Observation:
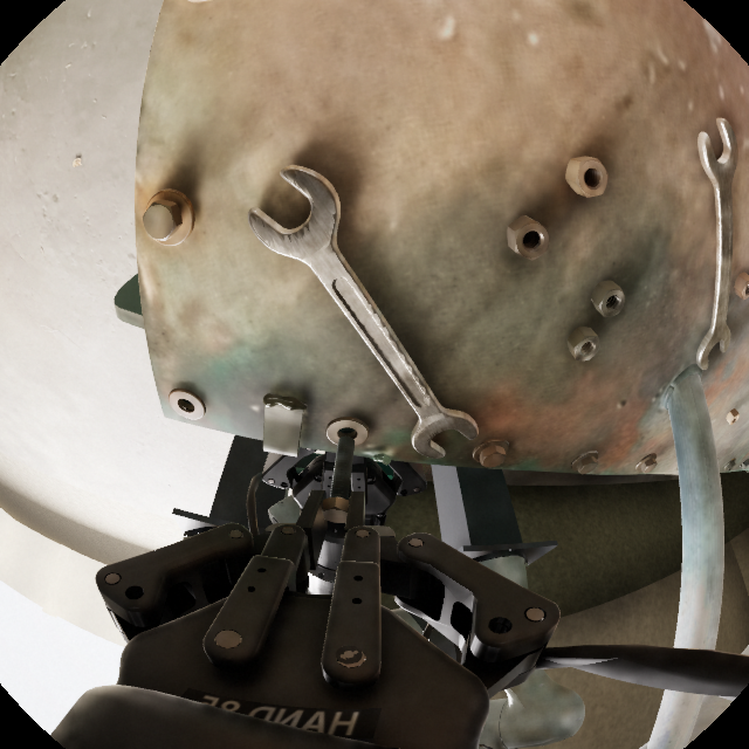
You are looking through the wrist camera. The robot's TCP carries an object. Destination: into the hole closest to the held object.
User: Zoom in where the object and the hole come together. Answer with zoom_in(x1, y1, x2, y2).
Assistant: zoom_in(280, 400, 400, 520)
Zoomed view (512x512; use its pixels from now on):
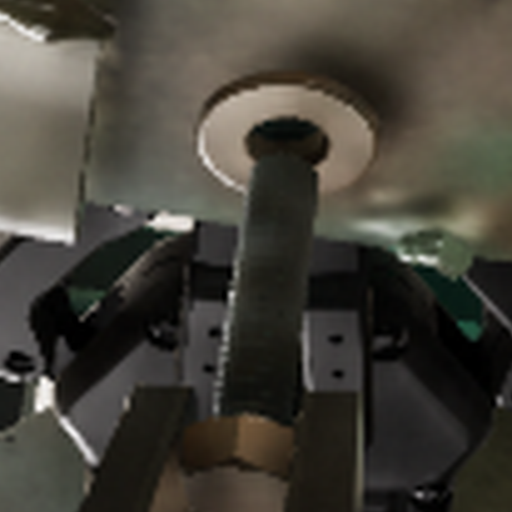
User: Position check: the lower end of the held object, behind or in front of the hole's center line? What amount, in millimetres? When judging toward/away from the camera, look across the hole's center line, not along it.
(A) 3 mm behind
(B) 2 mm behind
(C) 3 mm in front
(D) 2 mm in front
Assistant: B
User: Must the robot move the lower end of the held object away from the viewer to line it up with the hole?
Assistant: no
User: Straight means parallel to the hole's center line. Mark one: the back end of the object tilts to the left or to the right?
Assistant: left
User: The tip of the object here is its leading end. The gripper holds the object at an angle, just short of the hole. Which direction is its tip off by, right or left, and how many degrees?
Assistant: Right, 3 degrees
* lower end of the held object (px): (285, 172)
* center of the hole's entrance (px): (287, 145)
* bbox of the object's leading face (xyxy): [250, 149, 320, 195]
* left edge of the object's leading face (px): (249, 168)
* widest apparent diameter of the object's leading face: 71 px
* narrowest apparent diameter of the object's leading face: 45 px
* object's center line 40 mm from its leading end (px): (248, 447)
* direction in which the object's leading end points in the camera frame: [0.05, -0.62, 0.78]
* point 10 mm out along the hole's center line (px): (284, 206)
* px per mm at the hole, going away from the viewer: 5.1
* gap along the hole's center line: 3 mm
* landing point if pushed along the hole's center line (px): (286, 152)
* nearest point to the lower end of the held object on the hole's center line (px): (286, 165)
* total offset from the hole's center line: 2 mm
